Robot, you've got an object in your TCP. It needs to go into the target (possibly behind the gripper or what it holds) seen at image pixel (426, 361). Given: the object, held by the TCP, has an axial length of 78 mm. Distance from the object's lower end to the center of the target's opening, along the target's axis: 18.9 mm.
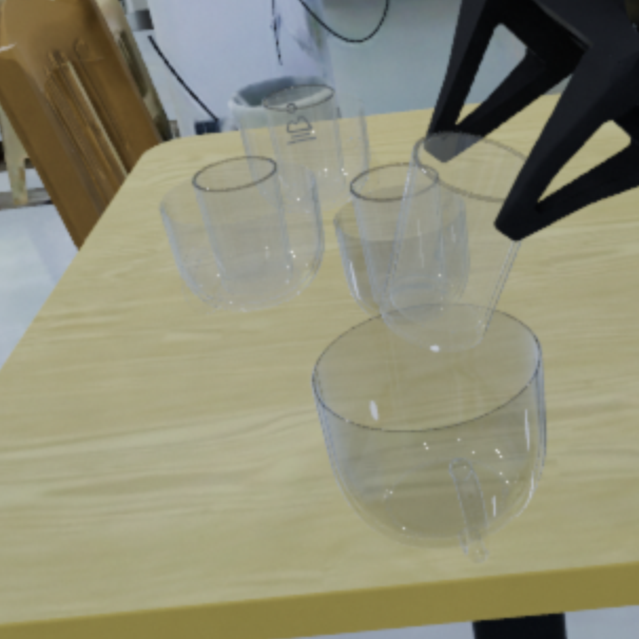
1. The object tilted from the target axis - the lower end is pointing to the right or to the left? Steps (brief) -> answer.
Lower end at [432, 320]
50 mm back along its center line: [461, 223]
If it were straight, that would be at [417, 216]
The difference has a component of 42.3 px to the right
At about 2.44 px/mm, that's 42.3 / 2.44 = 17.3 mm
Its upper end leans asin(17.3 / 50) = 20° that way, so its lower end points to the left
Answer: Left

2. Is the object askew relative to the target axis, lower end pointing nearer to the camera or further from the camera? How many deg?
Further, 7°

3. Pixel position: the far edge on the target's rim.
[418, 306]

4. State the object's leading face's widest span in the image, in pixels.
107 px

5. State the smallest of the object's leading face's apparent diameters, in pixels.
61 px

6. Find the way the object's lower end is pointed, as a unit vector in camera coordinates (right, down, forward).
[-0.25, 0.82, 0.52]

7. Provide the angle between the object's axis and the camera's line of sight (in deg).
56°

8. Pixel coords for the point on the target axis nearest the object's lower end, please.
[420, 325]

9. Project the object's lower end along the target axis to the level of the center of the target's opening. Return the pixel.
[437, 356]
